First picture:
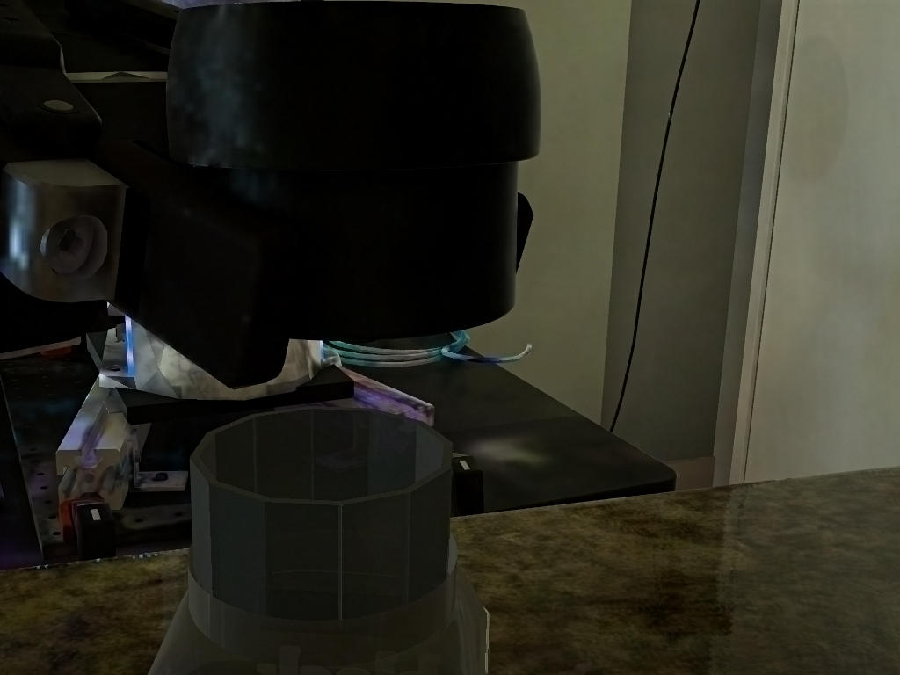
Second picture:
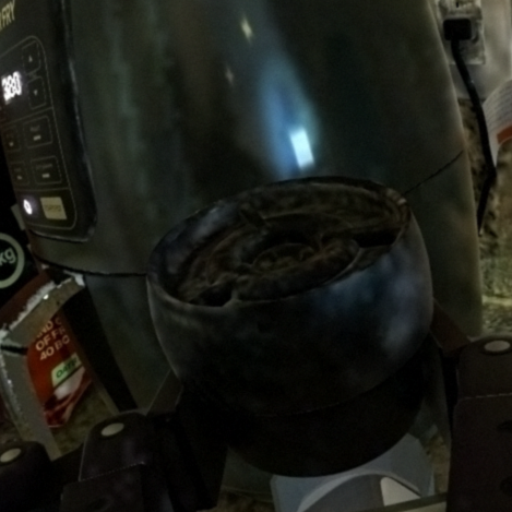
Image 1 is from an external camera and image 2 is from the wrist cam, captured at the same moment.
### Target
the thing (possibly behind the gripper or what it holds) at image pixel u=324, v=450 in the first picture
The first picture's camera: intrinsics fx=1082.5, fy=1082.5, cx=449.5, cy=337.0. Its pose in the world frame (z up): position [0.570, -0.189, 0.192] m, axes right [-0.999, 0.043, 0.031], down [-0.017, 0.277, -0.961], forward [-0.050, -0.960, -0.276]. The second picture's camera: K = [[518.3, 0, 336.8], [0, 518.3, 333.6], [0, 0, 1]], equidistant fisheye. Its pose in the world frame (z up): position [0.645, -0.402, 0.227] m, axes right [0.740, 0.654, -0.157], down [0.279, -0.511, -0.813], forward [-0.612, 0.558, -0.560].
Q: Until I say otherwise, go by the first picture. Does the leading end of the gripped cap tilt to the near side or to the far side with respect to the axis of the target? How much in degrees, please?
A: near side, 3 degrees

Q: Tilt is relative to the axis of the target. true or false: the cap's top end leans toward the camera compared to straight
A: false

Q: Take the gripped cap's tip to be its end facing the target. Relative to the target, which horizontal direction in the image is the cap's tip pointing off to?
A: Right

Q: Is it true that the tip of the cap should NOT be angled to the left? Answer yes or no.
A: no

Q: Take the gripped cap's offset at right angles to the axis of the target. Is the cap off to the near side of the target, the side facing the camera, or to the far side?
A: near

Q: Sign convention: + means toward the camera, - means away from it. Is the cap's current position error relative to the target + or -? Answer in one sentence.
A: The error is +.

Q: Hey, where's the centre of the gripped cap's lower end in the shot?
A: (360,305)

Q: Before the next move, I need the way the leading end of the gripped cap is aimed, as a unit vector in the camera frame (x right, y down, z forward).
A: [0.00, 0.97, 0.23]

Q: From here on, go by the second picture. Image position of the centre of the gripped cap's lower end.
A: (320,396)

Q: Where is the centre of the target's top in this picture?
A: (350,476)

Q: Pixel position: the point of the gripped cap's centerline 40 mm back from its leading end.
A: (279,238)

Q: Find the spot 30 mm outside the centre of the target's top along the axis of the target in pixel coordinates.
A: (330,385)

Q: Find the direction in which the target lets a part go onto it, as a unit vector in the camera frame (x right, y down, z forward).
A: [0.16, 0.81, 0.56]

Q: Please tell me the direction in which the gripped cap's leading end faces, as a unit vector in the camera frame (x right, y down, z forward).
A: [0.16, 0.78, 0.61]

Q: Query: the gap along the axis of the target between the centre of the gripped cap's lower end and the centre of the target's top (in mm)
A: 23.7 mm

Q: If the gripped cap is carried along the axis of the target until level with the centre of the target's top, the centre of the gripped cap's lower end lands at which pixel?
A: (336,464)

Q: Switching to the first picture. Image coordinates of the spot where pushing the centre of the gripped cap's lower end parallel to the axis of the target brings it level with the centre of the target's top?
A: (358,452)

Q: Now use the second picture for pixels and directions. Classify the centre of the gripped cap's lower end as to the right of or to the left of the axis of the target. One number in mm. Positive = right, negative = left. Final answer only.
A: -2.7

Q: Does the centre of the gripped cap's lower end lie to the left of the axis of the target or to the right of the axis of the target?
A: left
